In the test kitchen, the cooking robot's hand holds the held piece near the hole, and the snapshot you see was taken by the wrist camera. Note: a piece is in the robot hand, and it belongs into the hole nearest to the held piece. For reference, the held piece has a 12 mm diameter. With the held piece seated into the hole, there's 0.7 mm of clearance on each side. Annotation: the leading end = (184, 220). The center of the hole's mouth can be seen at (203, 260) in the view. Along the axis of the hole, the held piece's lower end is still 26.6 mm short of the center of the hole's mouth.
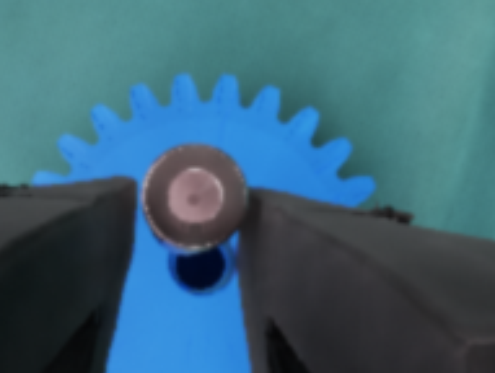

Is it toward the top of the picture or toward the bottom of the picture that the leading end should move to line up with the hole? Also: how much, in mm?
Down, 6.4 mm

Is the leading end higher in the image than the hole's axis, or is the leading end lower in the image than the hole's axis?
Higher

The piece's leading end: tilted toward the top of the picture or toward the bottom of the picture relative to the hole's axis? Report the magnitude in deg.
Up, 1 deg

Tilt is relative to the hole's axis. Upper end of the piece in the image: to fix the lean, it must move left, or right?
left

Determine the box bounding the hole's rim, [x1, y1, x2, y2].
[170, 228, 235, 293]

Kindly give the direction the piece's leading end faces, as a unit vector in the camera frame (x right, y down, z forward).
[0.04, 0.10, 0.99]

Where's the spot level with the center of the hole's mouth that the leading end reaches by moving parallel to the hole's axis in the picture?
(185, 230)

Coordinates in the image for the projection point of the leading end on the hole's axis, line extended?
(205, 257)
